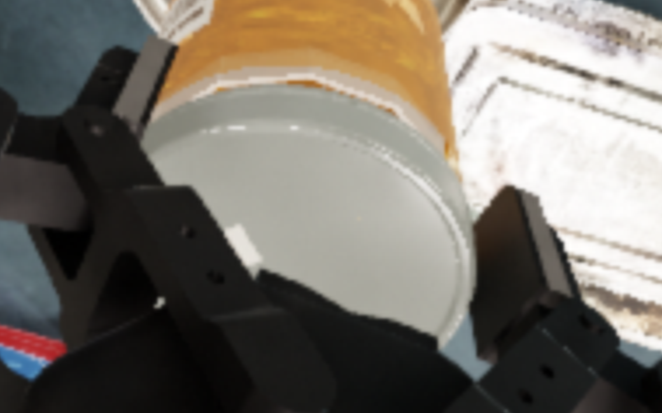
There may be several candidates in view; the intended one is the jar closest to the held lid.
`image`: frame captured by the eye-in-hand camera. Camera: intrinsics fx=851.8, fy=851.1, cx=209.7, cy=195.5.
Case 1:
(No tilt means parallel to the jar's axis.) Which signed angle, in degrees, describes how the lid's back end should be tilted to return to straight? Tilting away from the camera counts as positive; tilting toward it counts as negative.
+4°
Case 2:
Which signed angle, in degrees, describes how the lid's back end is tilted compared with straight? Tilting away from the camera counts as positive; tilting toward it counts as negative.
-4°
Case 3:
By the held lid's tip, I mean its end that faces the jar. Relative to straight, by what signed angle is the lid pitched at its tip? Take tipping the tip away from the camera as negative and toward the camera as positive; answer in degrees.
-4°
